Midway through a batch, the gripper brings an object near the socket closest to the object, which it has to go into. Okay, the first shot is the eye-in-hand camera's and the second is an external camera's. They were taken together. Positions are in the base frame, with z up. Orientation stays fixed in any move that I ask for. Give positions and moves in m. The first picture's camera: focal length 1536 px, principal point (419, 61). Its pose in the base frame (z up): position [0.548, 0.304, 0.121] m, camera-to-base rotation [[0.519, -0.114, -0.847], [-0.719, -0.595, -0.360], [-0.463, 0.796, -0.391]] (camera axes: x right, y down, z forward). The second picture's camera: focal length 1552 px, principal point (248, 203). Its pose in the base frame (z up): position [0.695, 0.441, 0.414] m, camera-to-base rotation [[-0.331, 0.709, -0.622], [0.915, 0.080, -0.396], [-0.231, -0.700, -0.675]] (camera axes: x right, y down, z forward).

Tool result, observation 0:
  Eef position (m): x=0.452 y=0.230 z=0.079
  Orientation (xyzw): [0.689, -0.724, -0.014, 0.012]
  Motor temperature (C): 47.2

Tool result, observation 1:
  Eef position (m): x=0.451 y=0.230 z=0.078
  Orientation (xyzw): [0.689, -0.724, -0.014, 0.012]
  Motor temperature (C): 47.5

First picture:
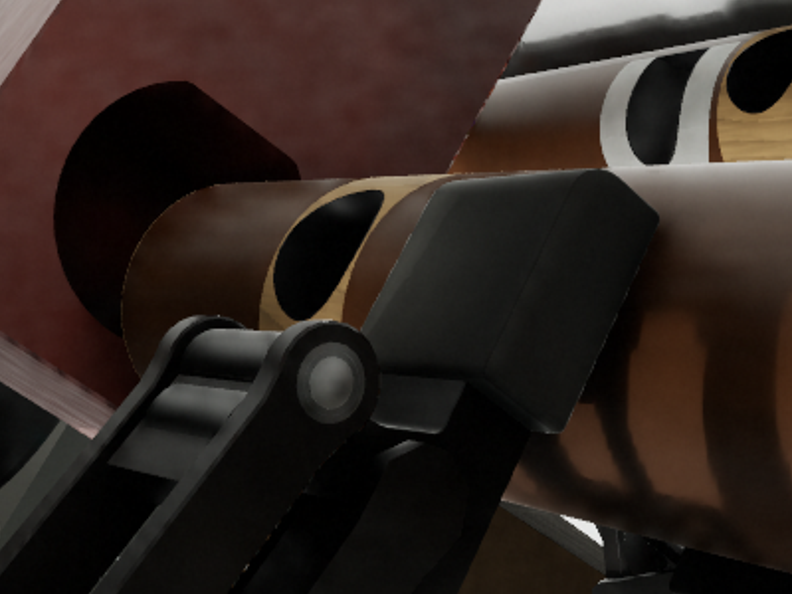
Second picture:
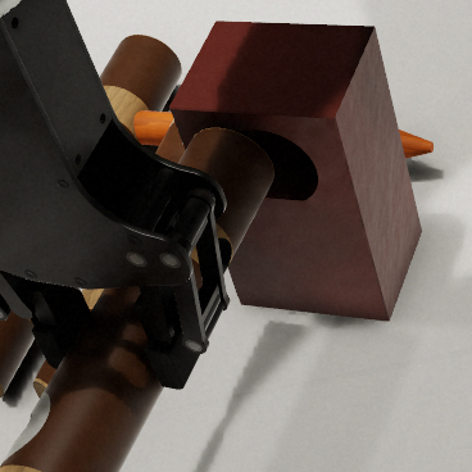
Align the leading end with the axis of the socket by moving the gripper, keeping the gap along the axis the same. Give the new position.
x=0.451 y=0.240 z=0.071
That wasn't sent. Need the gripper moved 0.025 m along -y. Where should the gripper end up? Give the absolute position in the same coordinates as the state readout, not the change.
x=0.451 y=0.205 z=0.078
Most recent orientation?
[0.689, -0.724, -0.014, 0.012]
